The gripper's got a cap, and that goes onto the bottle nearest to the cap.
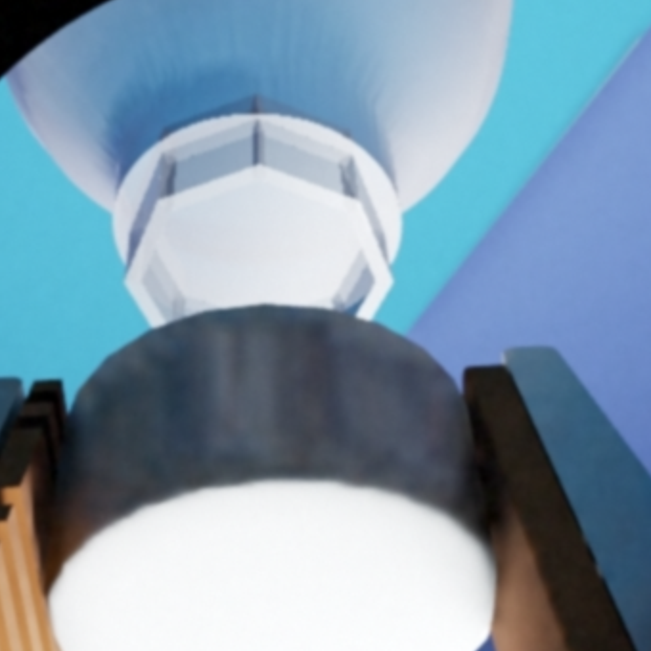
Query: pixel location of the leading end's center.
(270, 445)
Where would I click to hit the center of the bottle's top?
(260, 282)
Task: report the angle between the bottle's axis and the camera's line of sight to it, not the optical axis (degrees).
38
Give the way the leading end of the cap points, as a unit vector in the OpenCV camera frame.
[-0.08, -0.75, 0.65]
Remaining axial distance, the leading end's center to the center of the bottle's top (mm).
26.3 mm
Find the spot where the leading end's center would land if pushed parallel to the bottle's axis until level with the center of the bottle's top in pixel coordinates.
(264, 236)
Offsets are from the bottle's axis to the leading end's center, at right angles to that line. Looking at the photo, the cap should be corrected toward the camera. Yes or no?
No
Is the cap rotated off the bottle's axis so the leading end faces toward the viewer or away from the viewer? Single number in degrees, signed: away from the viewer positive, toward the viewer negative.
-3
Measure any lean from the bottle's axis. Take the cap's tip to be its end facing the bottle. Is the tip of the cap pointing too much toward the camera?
Yes
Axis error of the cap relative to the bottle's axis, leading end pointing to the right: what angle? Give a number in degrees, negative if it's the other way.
0
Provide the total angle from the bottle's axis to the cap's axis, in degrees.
3
